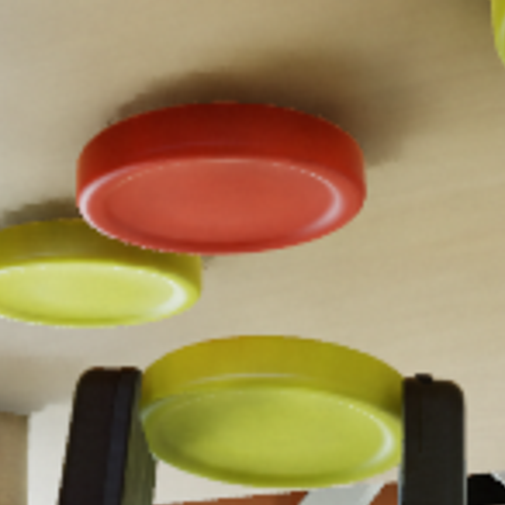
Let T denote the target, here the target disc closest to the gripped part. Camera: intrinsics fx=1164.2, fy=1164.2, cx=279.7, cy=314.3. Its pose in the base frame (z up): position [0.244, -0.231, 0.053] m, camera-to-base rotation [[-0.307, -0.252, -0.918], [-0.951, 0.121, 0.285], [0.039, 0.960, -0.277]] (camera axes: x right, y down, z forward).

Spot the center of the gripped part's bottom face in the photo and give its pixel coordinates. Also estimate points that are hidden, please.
(276, 396)

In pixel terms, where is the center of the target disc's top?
(222, 210)

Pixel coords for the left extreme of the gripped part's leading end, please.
(136, 389)

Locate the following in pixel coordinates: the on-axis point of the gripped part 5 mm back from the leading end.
(274, 437)

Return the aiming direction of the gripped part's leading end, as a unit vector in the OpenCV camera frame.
[0.04, -0.88, 0.47]

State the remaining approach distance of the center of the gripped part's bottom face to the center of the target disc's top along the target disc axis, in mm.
19 mm

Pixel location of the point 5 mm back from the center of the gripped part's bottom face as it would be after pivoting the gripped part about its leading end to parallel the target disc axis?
(277, 439)

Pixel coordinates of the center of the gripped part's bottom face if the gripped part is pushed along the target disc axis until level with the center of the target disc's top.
(270, 237)

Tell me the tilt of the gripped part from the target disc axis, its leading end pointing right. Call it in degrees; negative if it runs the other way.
+5

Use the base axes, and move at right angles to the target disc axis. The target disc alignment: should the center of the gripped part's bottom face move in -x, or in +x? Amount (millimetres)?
10 mm +x

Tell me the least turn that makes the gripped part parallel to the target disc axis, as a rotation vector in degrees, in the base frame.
[1, -13, 0]

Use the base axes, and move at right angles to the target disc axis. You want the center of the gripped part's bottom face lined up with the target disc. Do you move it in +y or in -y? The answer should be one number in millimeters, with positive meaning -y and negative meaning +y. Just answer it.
-2

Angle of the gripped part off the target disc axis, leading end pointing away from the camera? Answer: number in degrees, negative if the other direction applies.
+12

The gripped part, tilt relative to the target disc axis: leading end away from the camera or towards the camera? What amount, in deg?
12 deg away

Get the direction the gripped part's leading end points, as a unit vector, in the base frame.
[-0.23, -0.01, -0.97]

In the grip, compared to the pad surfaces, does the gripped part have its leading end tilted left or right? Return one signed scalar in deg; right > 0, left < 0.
0

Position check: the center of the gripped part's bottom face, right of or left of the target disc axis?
Right

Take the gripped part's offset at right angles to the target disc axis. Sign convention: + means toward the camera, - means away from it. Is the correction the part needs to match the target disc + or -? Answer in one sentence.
The correction is +.
